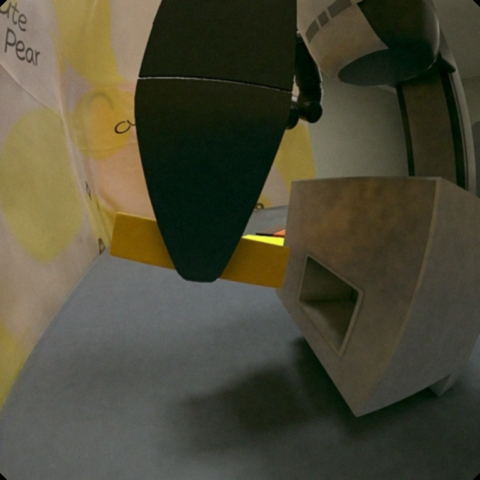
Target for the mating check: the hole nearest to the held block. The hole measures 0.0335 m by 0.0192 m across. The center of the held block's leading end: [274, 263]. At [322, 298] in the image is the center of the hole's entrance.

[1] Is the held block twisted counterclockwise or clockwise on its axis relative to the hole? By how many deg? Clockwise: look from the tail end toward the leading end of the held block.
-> 11 degrees counterclockwise

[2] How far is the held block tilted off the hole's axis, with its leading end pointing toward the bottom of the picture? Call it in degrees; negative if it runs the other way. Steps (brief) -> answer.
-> Leading end at [274, 263]
50 mm back along its center line: [143, 237]
If it were straight, that would be at [142, 253]
The difference has a component of 16.3 px toward the top of the picture
At about 2.7 px/mm, that's 16.3 / 2.7 = 6.0 mm
Its tail end leans asin(6.0 / 50) = 7° that way, so its leading end points toward the bottom of the picture
So: 7

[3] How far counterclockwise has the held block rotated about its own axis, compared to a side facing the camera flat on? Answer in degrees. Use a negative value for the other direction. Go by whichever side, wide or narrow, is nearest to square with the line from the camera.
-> -4

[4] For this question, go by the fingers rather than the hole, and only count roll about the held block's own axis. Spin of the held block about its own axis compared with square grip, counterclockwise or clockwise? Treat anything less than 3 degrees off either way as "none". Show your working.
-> Across its leading end, its midline runs from [270, 280] to [277, 245]
Square in the fingers, that would run from [269, 279] to [279, 245]
So it's rolled about 14° counterclockwise
So: Counterclockwise

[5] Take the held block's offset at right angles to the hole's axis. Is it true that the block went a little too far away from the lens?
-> Yes

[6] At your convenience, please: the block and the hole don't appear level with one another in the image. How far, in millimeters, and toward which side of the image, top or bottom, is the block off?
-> Toward the top, 11.9 mm

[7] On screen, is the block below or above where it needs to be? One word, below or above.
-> above

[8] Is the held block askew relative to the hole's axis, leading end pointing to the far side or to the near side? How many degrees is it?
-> 2 degrees to the far side
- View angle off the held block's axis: 71 degrees
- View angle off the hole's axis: 60 degrees
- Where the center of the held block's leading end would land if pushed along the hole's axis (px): [300, 264]
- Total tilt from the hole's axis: 7 degrees
